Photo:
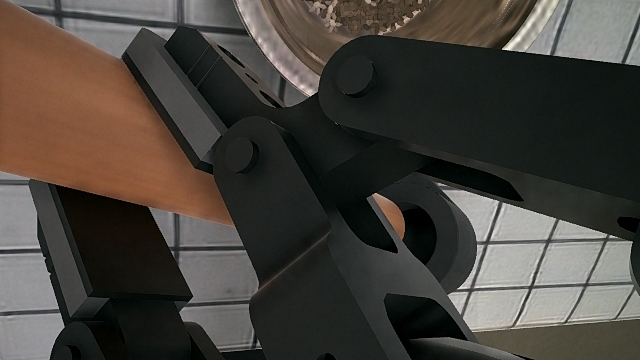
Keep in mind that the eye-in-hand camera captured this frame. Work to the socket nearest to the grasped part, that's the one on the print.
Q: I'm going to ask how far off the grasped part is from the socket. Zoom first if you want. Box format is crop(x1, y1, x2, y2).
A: crop(280, 120, 480, 320)
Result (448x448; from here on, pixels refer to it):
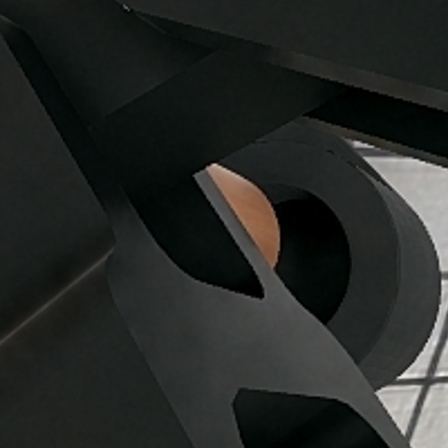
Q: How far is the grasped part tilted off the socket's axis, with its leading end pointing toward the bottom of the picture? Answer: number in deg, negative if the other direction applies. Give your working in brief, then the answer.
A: Leading end at (216, 243)
10 mm back along its center line: (193, 235)
If it were straight, that would be at (193, 235)
The difference has a component of 0.2 px toward the top of the picture
At about 5.6 px/mm, that's 0.2 / 5.6 = 0.0 mm
Its back end leans asin(0.0 / 10) = 0° that way
Answer: 0
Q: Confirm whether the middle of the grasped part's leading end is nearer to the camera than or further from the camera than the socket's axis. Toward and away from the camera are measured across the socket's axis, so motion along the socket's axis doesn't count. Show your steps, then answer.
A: Leading end at (216, 243), socket at (270, 264)
Gap along the axis ≈ 8.1 mm
Pushed straight in, it lands at (233, 250)
Its miss has a component of 38.9 px further from the camera
Scale that way ≈ 4.87 px/mm
Offset = 38.9 / 4.87 = 8.0 mm
Answer: Further
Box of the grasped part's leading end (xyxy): [154, 175, 282, 314]
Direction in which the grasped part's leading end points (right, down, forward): [0.52, 0.24, 0.82]
